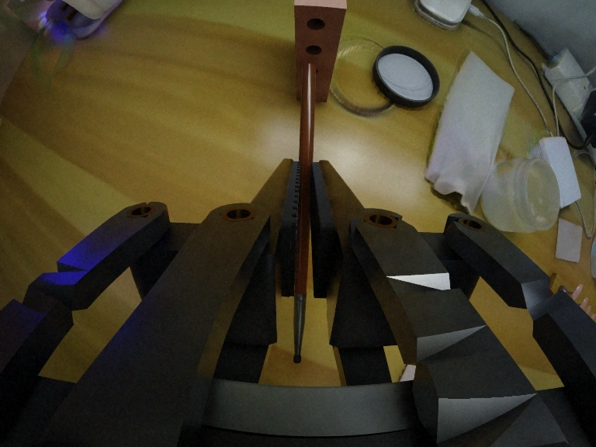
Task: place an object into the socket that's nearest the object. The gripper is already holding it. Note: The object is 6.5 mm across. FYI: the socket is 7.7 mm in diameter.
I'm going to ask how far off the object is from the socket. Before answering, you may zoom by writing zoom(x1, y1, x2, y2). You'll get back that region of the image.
zoom(260, 20, 360, 120)
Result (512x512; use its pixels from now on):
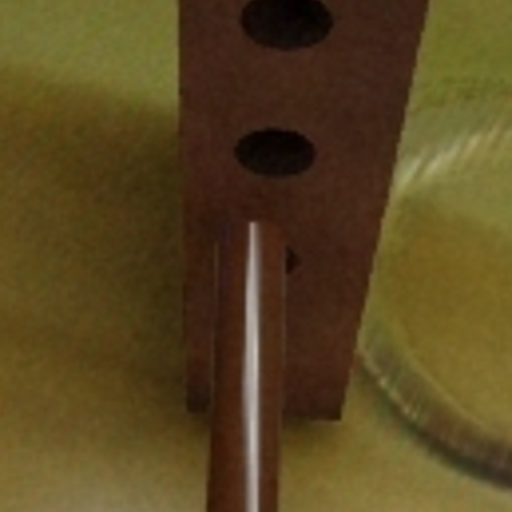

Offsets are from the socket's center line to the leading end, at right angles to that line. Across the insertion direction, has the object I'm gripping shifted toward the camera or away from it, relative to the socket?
It has shifted away from the camera.

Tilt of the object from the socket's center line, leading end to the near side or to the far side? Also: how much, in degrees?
Near side, 8 deg

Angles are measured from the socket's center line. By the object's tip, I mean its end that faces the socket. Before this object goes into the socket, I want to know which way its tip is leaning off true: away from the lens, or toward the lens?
Toward the lens

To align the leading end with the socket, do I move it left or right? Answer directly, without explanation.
Right

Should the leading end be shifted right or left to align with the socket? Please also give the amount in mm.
Right, 1.9 mm

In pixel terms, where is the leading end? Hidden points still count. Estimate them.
(251, 230)

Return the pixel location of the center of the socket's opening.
(275, 153)

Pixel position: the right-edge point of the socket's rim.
(316, 155)

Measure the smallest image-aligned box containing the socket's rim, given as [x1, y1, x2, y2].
[234, 128, 316, 177]

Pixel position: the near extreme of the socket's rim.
(276, 128)

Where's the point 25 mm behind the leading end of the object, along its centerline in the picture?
(243, 470)

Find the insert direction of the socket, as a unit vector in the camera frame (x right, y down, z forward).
[0.06, -1.00, 0.02]

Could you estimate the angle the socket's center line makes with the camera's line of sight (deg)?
50 deg

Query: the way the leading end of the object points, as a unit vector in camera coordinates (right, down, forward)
[0.04, -0.99, -0.11]

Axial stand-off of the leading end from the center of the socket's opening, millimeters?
8.0 mm

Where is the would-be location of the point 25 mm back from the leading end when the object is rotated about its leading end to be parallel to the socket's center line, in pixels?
(240, 455)
